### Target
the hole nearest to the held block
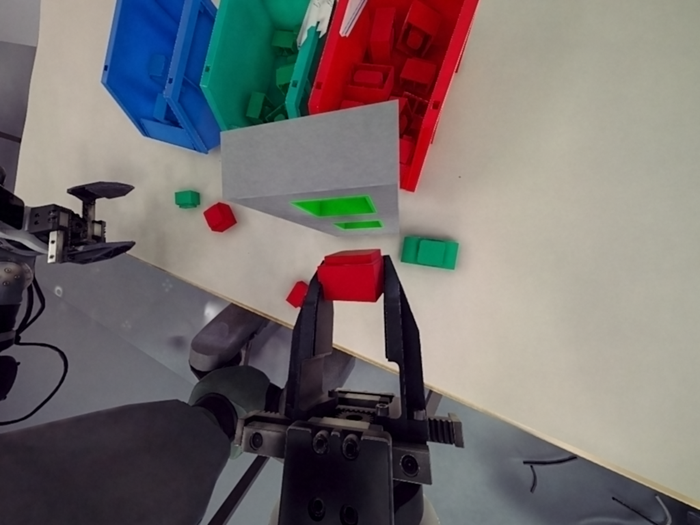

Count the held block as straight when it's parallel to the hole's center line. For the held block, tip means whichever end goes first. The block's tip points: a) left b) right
a

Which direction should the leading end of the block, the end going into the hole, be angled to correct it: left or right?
right

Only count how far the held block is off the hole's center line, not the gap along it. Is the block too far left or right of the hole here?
right

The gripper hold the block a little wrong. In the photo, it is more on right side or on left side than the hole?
Right side

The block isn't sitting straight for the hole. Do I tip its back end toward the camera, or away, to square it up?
Toward

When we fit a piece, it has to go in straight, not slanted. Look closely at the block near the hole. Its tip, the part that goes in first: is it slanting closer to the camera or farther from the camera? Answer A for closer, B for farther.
A
